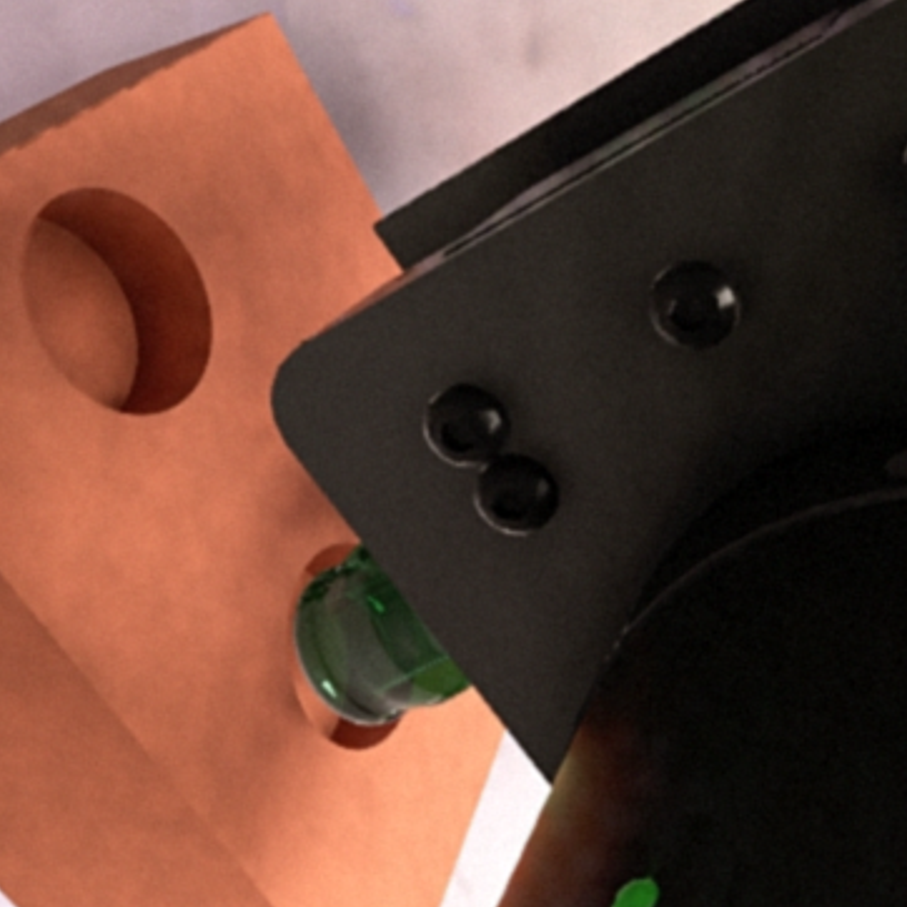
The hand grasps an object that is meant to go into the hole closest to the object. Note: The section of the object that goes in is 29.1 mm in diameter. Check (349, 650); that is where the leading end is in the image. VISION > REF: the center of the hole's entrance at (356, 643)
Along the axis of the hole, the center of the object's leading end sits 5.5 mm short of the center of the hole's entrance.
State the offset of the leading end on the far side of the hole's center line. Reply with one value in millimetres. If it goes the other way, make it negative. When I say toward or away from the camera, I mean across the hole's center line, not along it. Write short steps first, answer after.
Leading end at (349, 650), hole at (356, 643)
Gap along the axis ≈ 5.5 mm
Pushed straight in, it lands at (319, 657)
Its miss has a component of 38.7 px nearer to the camera
Scale that way ≈ 3.88 px/mm
Offset = 38.7 / 3.88 = 10.0 mm
Answer: -10.0
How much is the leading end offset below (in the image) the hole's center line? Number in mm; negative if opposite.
0.8
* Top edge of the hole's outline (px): (341, 542)
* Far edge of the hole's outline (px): (413, 629)
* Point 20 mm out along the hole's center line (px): (460, 617)
